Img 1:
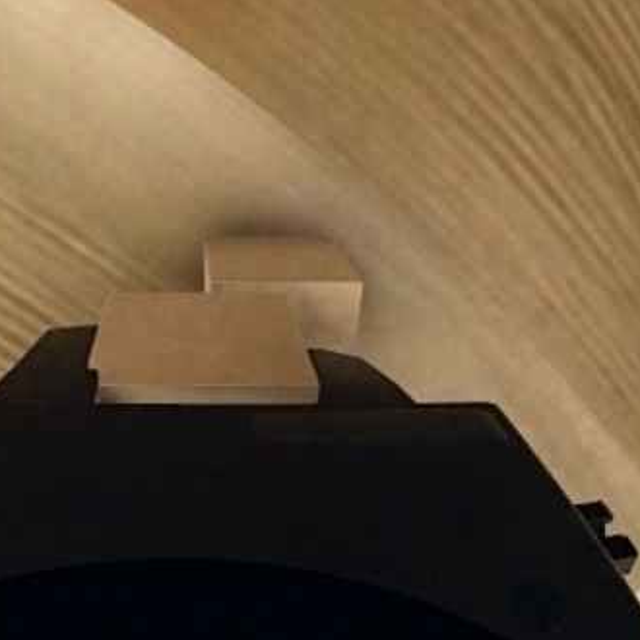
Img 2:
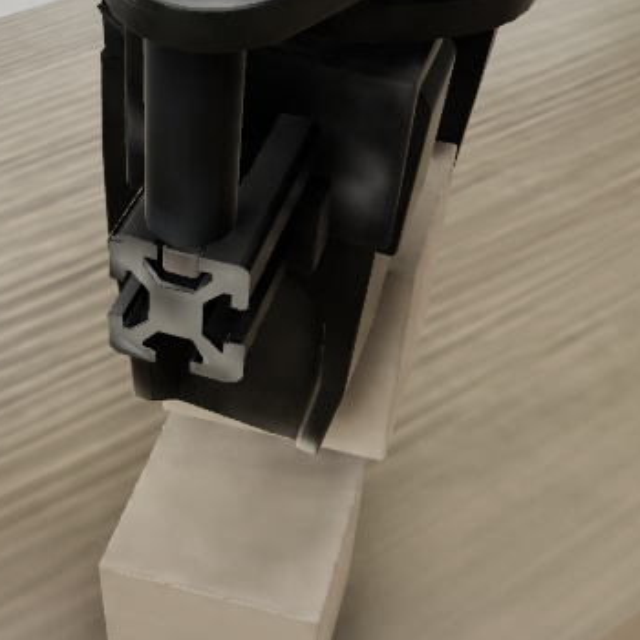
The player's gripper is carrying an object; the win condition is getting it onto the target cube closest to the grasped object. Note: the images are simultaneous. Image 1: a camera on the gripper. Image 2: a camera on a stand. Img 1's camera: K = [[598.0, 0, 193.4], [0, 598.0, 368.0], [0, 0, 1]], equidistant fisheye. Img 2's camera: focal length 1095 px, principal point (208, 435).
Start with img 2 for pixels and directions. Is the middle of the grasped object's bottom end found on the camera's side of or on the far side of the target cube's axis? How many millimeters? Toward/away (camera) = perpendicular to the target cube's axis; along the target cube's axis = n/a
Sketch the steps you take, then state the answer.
Img 2: leading end at (299, 362), target cube at (238, 507)
Img 1: leading end at (196, 368), target cube at (284, 351)
Let g be the gap along the axis, d the offset away from img 2's camera, and s the offset to the right in img 2
s ≈ 6.9 mm
In img 2 it looks 19.4 mm out along the axis: 0.63 g + 0.77 d - 0.03 s = 19.4
In img 1 it looks -15.1 mm across the axis (right is positive): -0.99 d + 0.11 s = -15.1
Solving: g = 11.5 mm, d = 16.0 mm
=> far side, 16.0 mm

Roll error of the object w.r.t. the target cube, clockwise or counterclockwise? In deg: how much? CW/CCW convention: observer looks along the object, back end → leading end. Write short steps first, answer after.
Across its leading end, its midline runs from (198, 340) to (406, 385)
Matched to the target cube, that would run from (197, 341) to (406, 384)
So it's rolled about 1° clockwise
=> clockwise, 1°

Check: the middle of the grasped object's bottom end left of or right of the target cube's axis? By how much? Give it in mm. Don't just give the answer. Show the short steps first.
Leading end at (299, 362), target cube at (238, 507)
Gap along the axis ≈ 11.5 mm
Pushed straight on, it lands at (294, 422)
Its miss has a component of 50.8 px right
Scale that way ≈ 7.39 px/mm
Offset = 50.8 / 7.39 = 6.9 mm
=> right, 6.9 mm
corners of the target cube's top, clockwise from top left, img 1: (209, 282), (364, 281), (347, 411), (209, 415)
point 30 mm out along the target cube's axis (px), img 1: (314, 446)
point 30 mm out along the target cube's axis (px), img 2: (244, 335)
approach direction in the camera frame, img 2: [0.00, 0.68, 0.73]
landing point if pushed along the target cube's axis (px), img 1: (195, 337)
